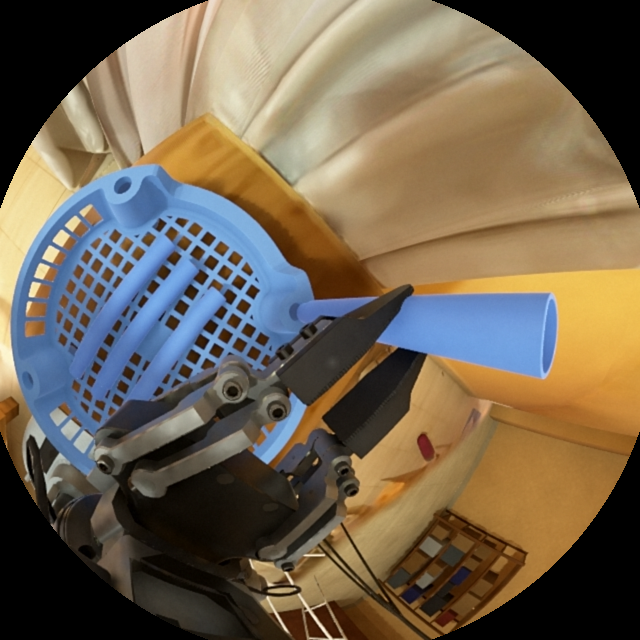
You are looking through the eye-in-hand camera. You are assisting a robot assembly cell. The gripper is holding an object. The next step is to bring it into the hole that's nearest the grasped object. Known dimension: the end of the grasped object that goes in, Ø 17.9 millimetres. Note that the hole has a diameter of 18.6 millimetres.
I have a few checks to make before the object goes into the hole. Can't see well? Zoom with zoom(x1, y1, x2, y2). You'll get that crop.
zoom(270, 270, 370, 370)
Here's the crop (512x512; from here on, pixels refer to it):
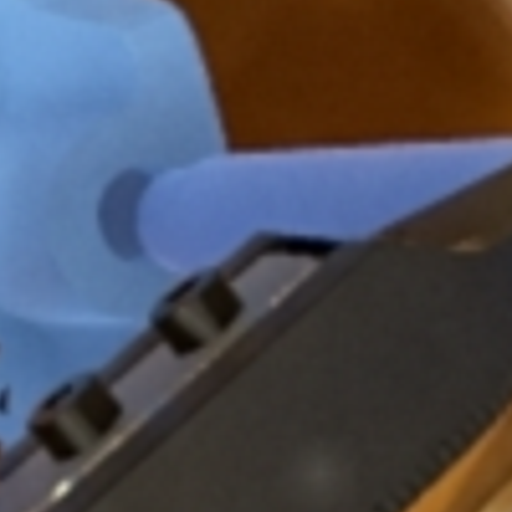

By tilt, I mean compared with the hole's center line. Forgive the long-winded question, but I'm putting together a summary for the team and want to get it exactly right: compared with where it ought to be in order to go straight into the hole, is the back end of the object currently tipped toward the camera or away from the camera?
Toward

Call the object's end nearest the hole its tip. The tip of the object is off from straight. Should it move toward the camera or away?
toward

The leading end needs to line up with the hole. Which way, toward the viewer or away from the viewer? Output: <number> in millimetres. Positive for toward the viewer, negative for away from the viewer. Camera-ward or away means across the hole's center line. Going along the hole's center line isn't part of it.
1.7

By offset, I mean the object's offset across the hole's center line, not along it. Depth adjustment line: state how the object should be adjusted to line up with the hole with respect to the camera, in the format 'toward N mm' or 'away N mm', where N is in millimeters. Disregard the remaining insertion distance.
toward 1.7 mm
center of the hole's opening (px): (146, 215)
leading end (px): (184, 219)
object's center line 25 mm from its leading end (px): (236, 224)
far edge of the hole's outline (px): (192, 218)
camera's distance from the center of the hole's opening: 21.9 cm
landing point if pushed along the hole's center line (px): (154, 217)
